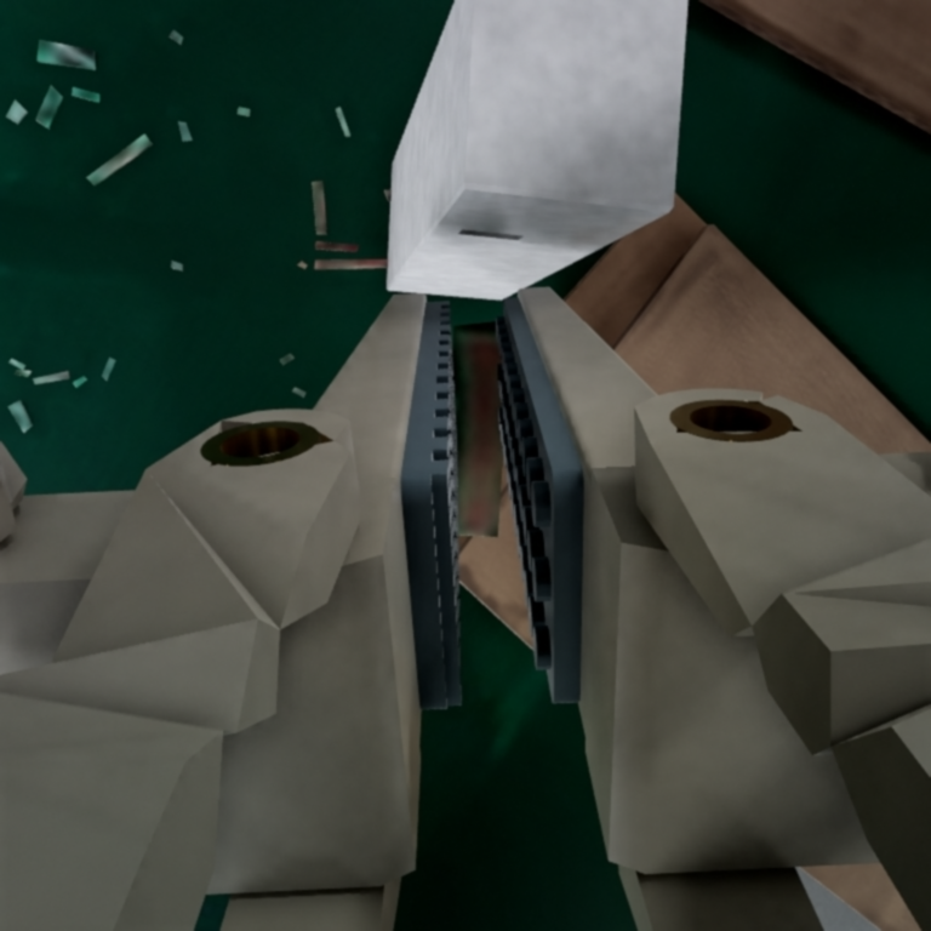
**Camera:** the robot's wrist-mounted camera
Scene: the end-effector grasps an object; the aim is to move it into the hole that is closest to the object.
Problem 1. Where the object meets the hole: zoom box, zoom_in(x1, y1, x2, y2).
zoom_in(260, 160, 640, 540)
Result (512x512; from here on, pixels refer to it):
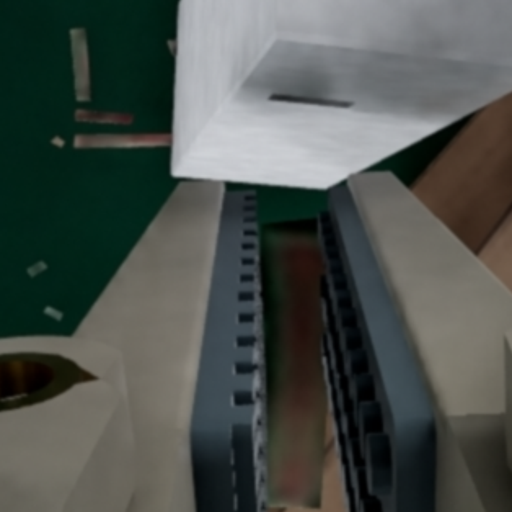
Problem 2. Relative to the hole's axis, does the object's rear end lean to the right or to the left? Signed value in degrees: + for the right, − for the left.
0
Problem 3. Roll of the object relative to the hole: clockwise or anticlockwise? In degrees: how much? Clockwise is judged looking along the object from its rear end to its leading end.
anticlockwise, 12°
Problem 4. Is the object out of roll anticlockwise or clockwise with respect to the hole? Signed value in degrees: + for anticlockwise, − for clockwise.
12
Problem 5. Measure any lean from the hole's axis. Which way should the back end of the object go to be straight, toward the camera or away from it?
Away from the camera, by 6°.
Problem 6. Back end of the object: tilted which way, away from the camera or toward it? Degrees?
Toward the camera, 6°
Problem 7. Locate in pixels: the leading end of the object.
(300,215)
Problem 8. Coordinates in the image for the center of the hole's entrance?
(311,101)
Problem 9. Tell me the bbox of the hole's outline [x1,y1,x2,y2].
[266, 93, 356, 108]
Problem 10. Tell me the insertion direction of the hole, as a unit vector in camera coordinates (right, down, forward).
[0.05, -1.00, -0.07]
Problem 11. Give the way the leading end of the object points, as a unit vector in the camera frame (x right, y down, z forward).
[0.05, -1.00, 0.03]
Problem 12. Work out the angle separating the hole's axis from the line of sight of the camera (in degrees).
77°
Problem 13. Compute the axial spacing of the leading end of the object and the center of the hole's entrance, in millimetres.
11.4 mm
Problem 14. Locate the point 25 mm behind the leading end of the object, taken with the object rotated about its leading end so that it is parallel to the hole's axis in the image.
(287,460)
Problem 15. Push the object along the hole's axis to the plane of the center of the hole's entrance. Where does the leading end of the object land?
(306,101)
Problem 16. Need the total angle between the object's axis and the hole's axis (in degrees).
6°
